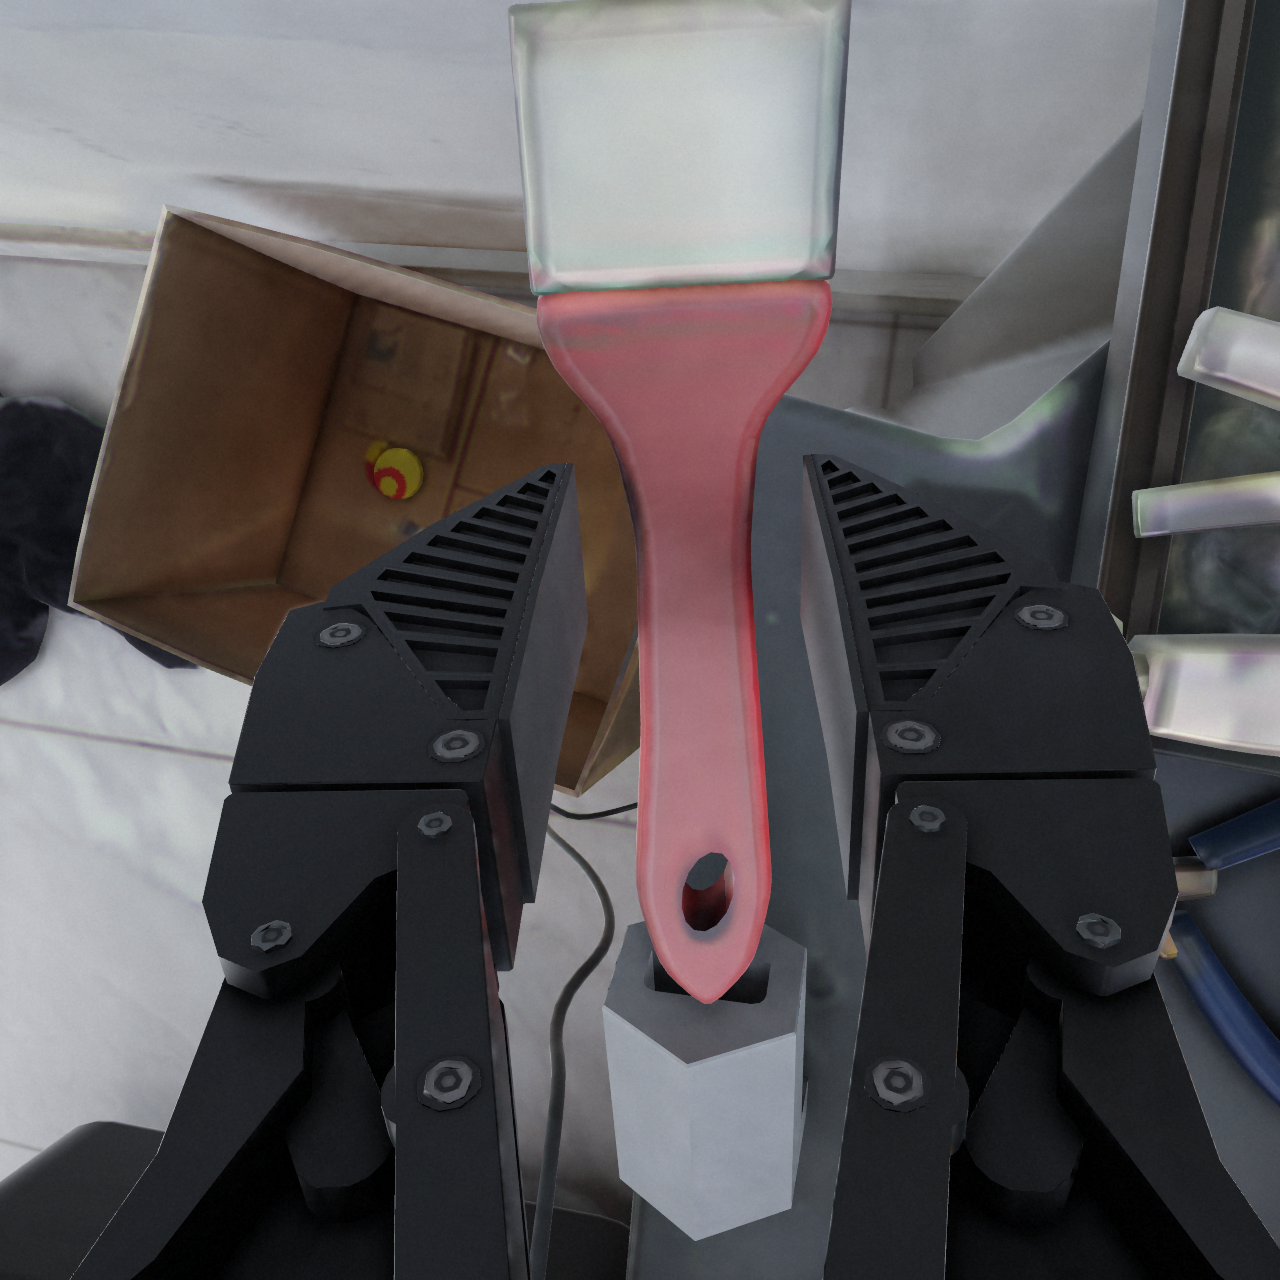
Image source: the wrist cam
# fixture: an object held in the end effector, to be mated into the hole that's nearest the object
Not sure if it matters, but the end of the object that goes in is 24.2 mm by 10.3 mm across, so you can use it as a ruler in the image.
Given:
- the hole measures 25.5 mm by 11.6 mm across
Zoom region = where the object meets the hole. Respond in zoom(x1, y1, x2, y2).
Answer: zoom(370, 650, 970, 1250)
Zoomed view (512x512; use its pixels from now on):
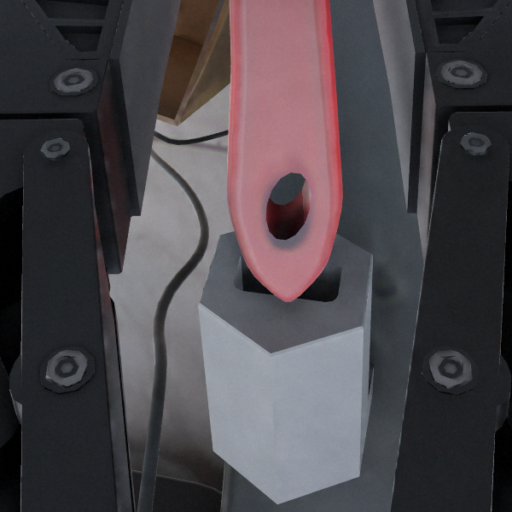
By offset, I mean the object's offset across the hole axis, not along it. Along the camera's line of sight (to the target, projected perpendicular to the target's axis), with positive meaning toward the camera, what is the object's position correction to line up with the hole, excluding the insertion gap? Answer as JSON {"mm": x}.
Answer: {"mm": -11.6}
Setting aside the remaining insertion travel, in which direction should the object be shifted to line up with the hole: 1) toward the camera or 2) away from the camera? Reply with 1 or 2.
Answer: 2
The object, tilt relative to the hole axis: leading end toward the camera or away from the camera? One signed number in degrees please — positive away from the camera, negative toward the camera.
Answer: 0
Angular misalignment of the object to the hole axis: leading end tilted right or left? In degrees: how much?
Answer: 0°
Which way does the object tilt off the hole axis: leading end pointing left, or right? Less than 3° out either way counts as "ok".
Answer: ok
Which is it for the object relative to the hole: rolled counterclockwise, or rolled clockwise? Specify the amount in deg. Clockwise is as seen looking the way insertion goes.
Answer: counterclockwise, 11°
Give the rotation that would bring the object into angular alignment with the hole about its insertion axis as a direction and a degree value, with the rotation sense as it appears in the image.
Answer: clockwise 11 deg
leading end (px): (287, 288)
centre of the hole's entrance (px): (287, 277)
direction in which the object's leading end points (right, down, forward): [0.05, 0.85, 0.52]
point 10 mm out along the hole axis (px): (286, 248)
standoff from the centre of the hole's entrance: 9.5 mm
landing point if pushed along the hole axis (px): (288, 316)
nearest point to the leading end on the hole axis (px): (286, 250)
